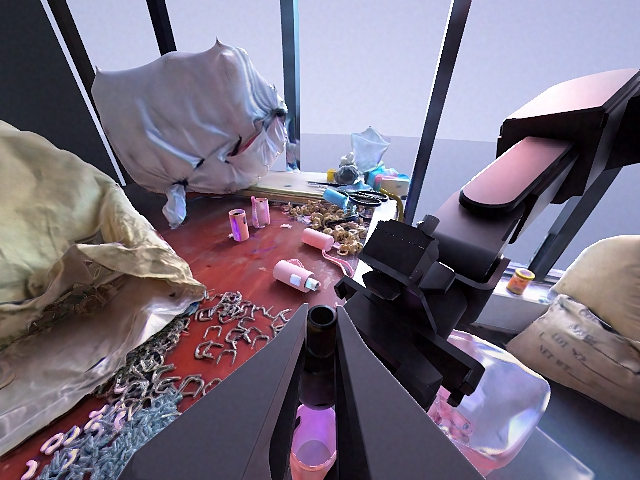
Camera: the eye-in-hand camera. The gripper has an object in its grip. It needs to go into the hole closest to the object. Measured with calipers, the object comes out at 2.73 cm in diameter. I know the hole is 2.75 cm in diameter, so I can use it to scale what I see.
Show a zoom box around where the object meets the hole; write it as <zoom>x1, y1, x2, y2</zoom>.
<zoom>230, 250, 460, 480</zoom>
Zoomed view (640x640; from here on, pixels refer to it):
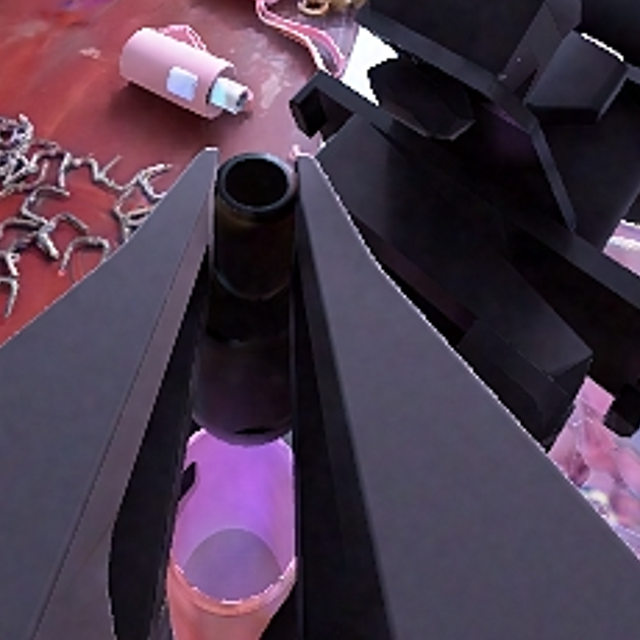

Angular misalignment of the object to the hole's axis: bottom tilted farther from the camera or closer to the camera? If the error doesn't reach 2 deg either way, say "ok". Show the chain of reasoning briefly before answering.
Bottom at [247, 370]
50 mm back along its center line: [255, 193]
If it were straight, that would be at [253, 205]
The difference has a component of 11.6 px farther from the camera
At about 5.12 px/mm, that's 11.6 / 5.12 = 2.3 mm
Its top leans asin(2.3 / 50) = 3° that way, so its bottom points closer to the camera
Final answer: Closer

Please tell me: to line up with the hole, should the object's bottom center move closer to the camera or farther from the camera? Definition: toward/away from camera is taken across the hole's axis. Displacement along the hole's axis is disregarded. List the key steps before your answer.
Bottom at [247, 370], hole at [234, 505]
Gap along the axis ≈ 24.9 mm
Pushed straight in, it lands at [245, 430]
Its miss has a component of 75.2 px farther from the camera
Scale that way ≈ 5.67 px/mm
Offset = 75.2 / 5.67 = 13.3 mm
Final answer: Closer

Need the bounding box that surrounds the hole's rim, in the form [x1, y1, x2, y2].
[166, 427, 302, 599]

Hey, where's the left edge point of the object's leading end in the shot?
[179, 368]

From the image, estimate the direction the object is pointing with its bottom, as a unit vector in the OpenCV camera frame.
[-0.03, 0.88, 0.47]

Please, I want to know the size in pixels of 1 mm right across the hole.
4.9

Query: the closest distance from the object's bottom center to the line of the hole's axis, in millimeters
13.4 mm
